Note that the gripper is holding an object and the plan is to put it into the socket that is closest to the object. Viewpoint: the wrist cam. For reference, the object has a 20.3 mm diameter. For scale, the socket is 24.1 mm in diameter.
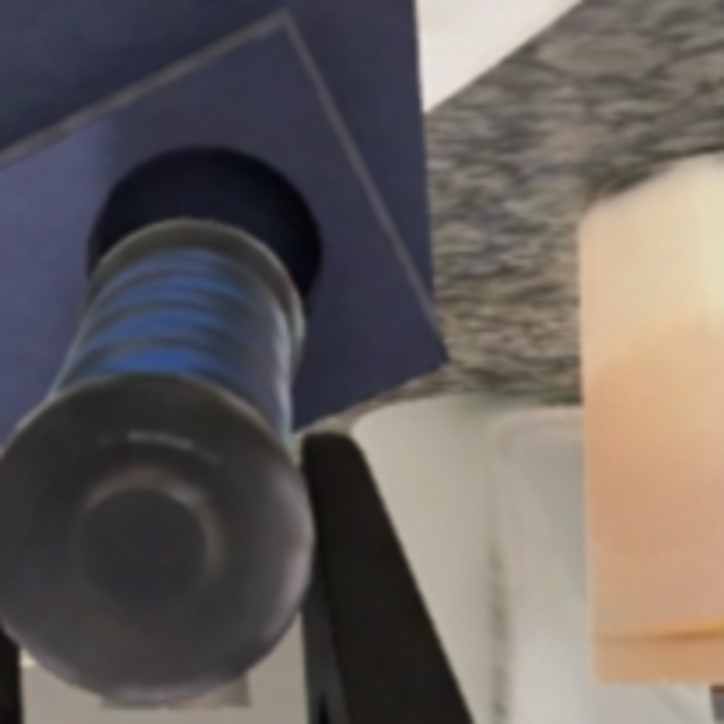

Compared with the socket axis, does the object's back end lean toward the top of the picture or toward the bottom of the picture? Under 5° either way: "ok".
ok
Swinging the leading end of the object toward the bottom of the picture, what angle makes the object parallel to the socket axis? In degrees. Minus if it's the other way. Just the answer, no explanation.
-1
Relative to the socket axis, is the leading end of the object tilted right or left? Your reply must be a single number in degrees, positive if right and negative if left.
-1
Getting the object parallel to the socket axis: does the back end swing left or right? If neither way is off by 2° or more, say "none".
none
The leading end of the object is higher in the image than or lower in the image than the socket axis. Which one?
lower
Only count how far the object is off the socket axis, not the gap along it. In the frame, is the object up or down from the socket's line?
It's down from the line in the frame.
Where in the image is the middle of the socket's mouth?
(203, 263)
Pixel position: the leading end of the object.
(190, 326)
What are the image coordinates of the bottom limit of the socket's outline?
(202, 378)
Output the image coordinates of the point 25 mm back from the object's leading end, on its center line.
(174, 400)
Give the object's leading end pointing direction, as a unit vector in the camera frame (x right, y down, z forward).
[0.11, -0.20, 0.97]
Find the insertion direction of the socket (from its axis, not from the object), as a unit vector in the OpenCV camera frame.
[0.12, -0.22, 0.97]
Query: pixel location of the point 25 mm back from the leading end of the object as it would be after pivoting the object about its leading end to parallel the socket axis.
(170, 406)
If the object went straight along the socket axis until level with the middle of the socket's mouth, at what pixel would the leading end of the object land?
(201, 284)
